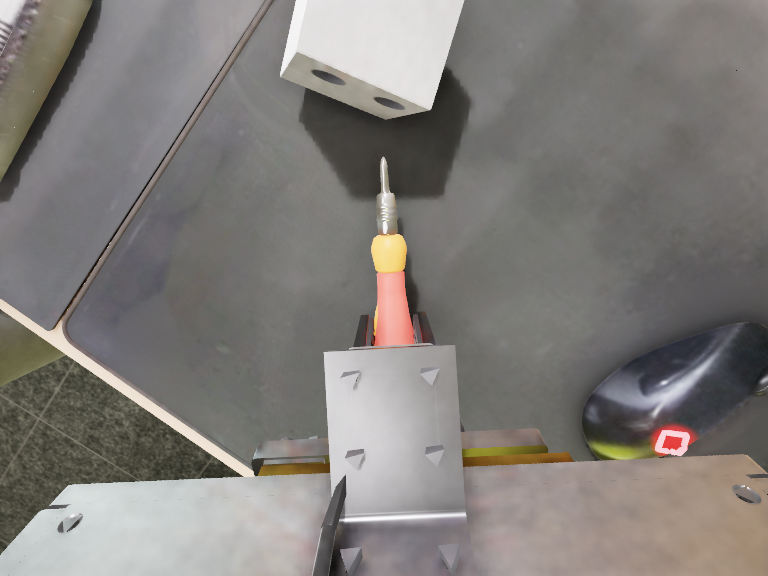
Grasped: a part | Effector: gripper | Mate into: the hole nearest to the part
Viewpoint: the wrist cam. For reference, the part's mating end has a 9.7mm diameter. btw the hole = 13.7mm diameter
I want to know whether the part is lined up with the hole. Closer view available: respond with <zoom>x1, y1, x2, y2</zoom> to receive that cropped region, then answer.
<zoom>280, 70, 460, 250</zoom>
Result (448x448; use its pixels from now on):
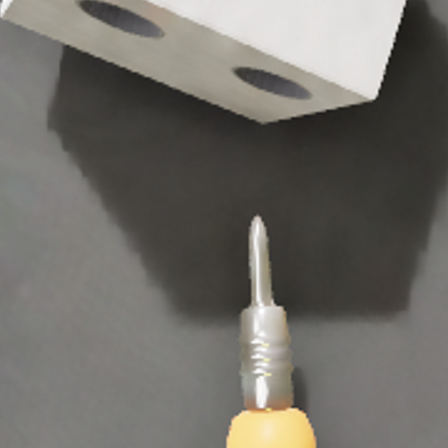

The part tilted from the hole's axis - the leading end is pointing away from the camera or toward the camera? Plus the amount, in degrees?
2° away

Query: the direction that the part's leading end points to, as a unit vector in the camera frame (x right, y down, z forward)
[-0.07, -0.98, -0.21]

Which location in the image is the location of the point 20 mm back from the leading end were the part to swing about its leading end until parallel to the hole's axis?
(225, 325)

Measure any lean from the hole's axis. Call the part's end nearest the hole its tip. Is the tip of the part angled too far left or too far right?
Too far left

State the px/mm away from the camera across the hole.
1.3

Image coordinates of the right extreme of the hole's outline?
(308, 96)

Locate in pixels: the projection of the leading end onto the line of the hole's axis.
(236, 210)

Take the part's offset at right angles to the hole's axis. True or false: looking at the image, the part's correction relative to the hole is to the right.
False

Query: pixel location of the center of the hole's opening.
(271, 83)

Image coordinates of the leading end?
(256, 216)

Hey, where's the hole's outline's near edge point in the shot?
(273, 74)

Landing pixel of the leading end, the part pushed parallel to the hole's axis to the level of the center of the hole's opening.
(292, 89)
